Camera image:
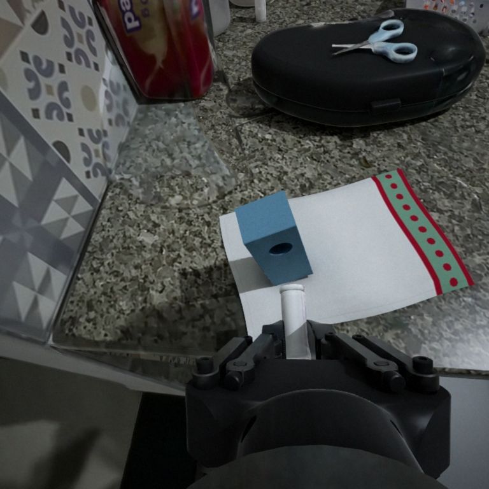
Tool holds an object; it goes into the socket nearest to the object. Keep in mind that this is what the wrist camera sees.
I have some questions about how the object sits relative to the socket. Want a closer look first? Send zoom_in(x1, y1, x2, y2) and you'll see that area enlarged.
zoom_in(220, 190, 410, 380)
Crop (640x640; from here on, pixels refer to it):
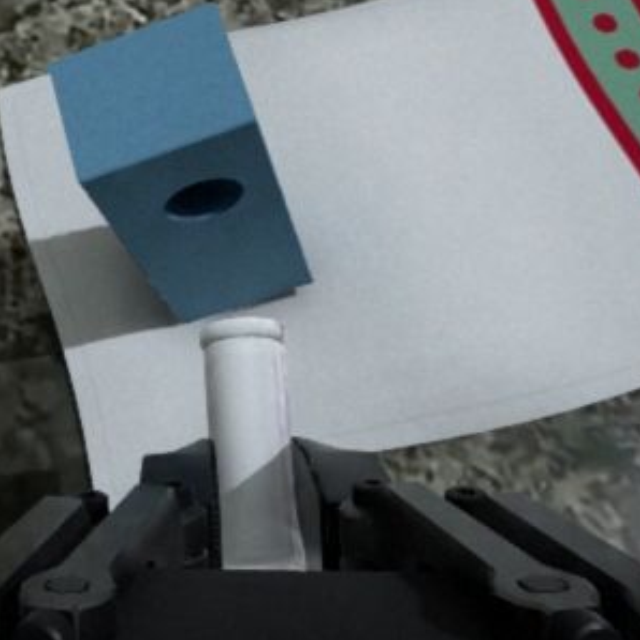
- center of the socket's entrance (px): [203, 200]
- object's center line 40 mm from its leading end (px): [257, 522]
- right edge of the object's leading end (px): [285, 326]
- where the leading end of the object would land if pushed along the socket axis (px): [197, 189]
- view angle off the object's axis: 73°

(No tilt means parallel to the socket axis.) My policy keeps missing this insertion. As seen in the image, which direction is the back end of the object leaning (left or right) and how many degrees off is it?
Left, 13 degrees

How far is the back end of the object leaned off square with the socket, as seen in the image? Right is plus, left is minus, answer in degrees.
-13°
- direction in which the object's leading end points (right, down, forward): [-0.01, -0.91, 0.42]

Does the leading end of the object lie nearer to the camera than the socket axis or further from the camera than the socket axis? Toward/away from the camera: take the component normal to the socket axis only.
nearer
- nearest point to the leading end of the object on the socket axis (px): [247, 338]
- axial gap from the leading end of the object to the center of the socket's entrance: 36 mm

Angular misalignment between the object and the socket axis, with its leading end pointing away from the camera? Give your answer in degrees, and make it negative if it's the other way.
-3

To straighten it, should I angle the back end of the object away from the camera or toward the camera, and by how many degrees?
Toward the camera, 3 degrees
